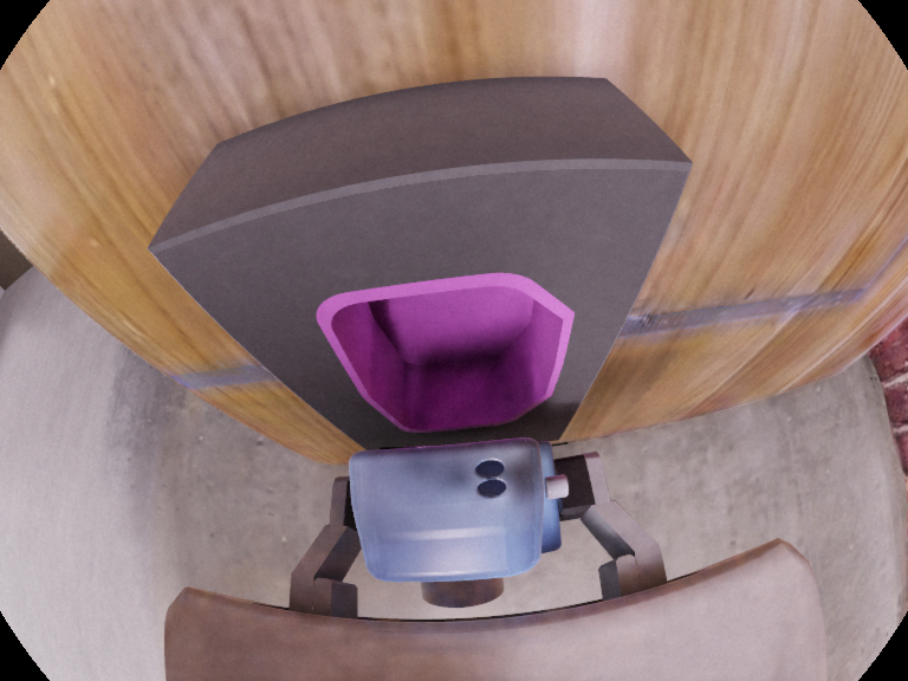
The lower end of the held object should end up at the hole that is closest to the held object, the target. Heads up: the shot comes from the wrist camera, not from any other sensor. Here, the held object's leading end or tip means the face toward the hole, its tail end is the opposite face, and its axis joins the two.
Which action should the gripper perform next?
Swing the held object's tail end 13° nearer to the camera, pivoting on its leading end. Move the held object 16 mm nearer to the camera. Then slide it straight in.

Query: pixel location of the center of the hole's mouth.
(458, 382)

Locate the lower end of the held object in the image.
(463, 446)

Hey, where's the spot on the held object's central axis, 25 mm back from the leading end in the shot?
(470, 523)

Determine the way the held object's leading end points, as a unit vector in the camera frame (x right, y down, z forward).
[-0.09, -0.94, 0.32]

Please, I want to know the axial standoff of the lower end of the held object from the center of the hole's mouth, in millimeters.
15

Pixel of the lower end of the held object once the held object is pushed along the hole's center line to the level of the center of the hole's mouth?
(459, 402)

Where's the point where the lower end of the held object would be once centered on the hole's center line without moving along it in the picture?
(462, 432)
